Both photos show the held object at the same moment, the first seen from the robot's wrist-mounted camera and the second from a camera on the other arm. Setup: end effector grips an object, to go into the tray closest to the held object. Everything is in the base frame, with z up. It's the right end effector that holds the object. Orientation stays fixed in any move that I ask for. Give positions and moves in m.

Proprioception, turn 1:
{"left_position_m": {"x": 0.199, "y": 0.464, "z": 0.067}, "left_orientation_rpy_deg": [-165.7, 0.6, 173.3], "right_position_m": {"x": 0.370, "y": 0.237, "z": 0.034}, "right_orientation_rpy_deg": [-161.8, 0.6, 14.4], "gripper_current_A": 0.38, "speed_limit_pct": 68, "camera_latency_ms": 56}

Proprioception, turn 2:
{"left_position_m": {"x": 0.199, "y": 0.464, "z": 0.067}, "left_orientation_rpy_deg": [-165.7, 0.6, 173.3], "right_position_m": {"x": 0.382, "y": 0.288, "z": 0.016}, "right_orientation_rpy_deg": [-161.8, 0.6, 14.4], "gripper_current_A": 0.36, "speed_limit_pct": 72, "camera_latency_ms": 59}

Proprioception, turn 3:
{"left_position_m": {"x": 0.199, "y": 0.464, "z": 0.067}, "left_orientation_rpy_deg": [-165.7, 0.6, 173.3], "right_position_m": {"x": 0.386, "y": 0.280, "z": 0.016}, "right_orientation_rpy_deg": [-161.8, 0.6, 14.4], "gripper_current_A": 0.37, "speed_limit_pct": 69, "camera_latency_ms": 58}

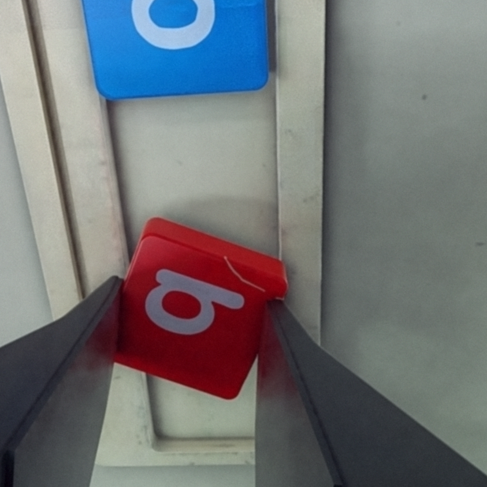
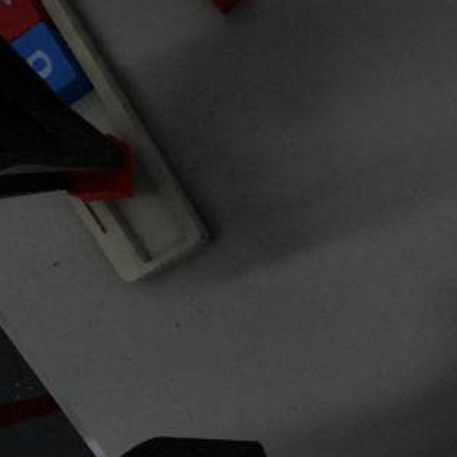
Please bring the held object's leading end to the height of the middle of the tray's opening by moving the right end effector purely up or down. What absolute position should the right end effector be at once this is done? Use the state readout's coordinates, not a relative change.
{"x": 0.386, "y": 0.280, "z": 0.013}
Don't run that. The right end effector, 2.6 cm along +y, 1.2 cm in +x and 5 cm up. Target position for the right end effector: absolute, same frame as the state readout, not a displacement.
{"x": 0.398, "y": 0.306, "z": 0.066}
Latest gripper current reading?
0.37 A
